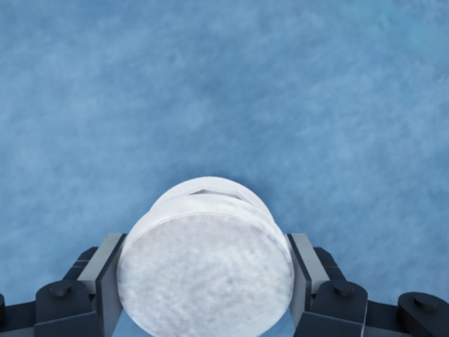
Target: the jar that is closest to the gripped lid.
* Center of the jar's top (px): (209, 252)
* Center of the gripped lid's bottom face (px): (206, 264)
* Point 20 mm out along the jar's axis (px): (208, 270)
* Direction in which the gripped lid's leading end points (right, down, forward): [-0.01, -0.45, 0.89]
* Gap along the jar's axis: 1.4 cm
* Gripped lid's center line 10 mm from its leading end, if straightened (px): (205, 274)
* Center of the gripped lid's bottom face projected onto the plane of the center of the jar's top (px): (207, 252)

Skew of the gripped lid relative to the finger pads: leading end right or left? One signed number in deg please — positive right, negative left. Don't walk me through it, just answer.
0

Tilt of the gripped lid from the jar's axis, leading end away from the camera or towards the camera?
Towards
